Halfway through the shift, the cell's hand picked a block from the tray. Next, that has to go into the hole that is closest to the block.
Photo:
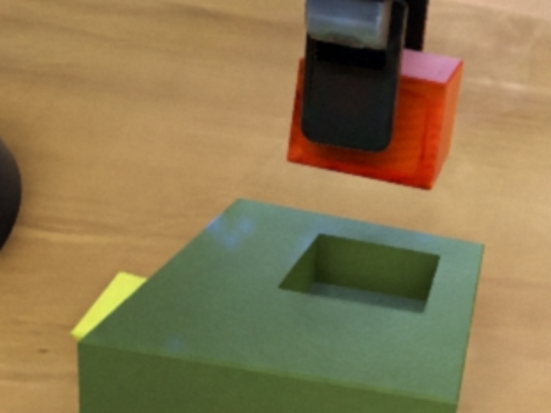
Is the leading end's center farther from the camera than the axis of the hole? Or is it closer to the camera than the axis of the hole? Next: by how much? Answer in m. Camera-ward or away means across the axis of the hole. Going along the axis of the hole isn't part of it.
farther, 0.0032 m
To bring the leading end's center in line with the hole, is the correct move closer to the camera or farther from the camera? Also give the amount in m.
closer, 0.0032 m
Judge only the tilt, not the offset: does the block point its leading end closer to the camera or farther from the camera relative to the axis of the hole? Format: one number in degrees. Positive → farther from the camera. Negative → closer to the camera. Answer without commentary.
0
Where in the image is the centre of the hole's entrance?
[366, 270]
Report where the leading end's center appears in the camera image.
[374, 157]
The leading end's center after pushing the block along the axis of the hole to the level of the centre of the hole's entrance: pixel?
[360, 264]
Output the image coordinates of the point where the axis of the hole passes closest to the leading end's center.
[381, 162]
